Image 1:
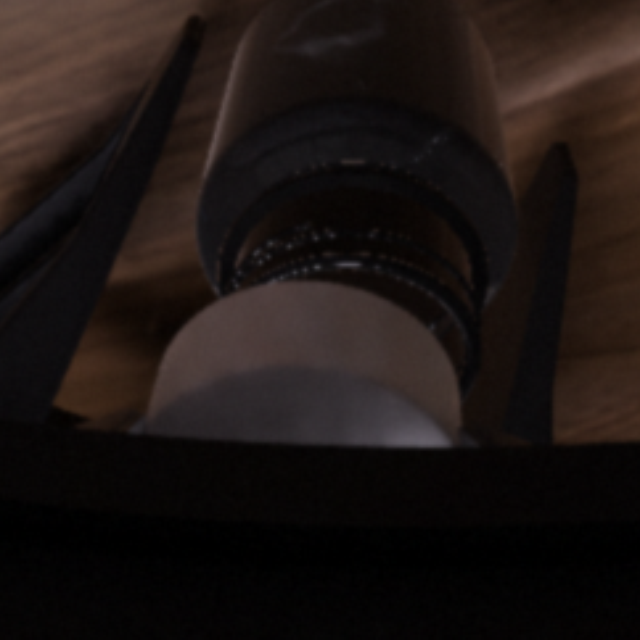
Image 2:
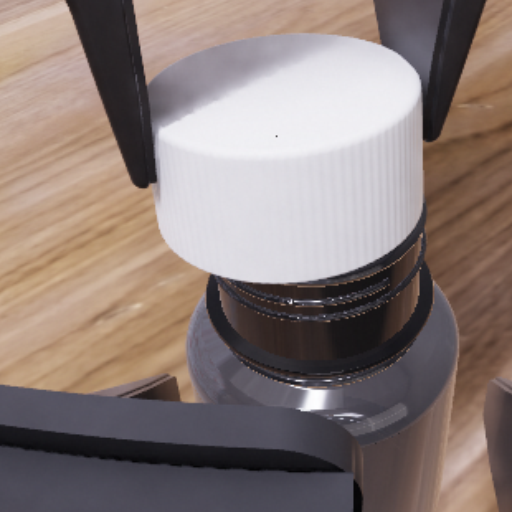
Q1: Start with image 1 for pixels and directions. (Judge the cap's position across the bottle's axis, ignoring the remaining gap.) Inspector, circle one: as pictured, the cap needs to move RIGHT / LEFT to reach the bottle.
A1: Right
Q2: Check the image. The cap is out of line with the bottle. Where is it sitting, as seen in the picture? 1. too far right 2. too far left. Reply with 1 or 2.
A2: 2
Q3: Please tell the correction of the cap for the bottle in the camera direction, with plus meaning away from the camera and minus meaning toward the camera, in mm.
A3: -4 mm
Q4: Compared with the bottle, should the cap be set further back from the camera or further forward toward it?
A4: Further forward
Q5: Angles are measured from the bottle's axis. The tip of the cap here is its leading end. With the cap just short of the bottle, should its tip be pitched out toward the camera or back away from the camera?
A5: Out toward the camera
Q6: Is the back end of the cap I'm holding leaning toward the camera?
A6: Yes.
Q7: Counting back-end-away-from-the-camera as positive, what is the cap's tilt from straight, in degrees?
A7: -6 degrees
